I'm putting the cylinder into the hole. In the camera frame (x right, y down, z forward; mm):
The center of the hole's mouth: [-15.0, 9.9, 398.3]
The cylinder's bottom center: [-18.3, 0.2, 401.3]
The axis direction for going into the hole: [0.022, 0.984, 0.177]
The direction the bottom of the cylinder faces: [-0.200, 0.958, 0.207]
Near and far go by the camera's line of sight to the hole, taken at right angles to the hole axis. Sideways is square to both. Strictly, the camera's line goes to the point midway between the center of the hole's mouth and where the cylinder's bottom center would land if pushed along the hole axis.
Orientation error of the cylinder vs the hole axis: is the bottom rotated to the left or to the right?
left

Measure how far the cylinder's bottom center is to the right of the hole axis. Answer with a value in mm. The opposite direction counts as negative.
-2.8

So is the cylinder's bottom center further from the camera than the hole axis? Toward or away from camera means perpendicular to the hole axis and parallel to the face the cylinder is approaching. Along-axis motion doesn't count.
yes

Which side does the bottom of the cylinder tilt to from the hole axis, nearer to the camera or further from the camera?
further
